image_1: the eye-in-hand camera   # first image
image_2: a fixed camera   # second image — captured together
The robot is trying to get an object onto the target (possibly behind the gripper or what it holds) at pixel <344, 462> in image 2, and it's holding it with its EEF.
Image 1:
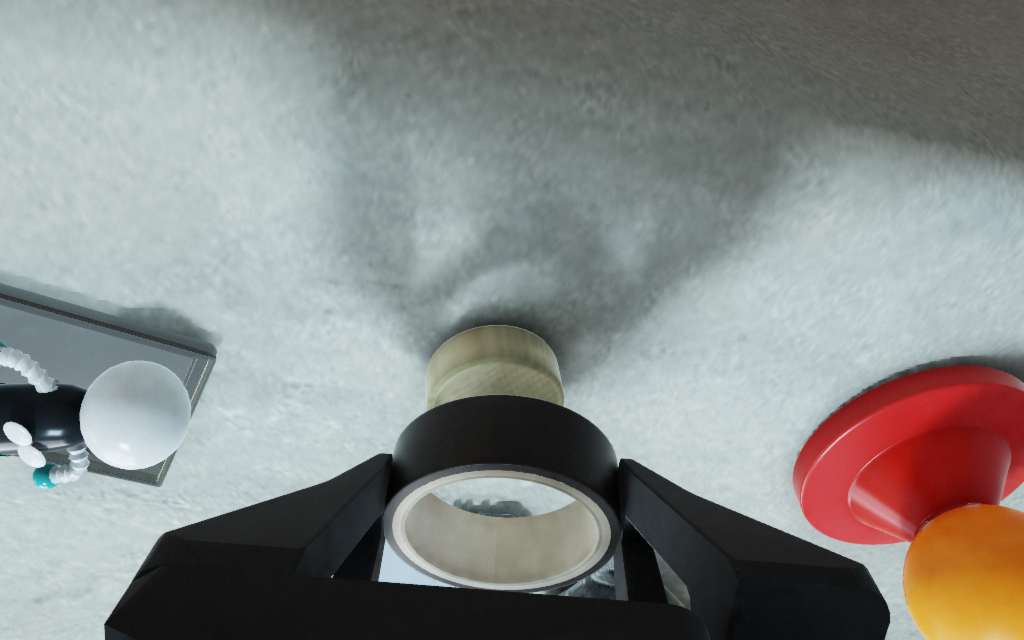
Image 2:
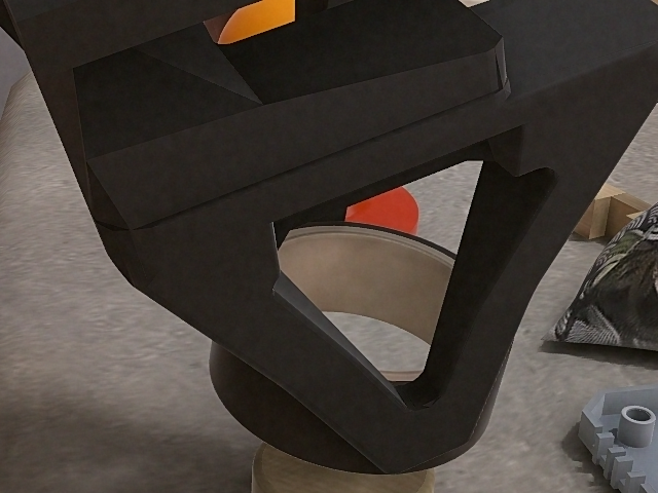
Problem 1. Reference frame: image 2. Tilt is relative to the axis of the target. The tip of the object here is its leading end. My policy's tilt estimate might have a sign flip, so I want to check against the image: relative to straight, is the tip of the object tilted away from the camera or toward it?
The tip is tilted away from the camera.
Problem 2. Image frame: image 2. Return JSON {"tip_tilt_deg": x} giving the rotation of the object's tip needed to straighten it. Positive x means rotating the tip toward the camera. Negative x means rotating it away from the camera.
{"tip_tilt_deg": 6}
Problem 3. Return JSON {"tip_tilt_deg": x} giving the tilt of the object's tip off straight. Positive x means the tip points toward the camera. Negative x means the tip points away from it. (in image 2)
{"tip_tilt_deg": -6}
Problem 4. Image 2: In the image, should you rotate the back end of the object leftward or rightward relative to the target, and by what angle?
Leftward, 7°
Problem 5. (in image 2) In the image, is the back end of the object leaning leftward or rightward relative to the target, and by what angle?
Rightward, 7°
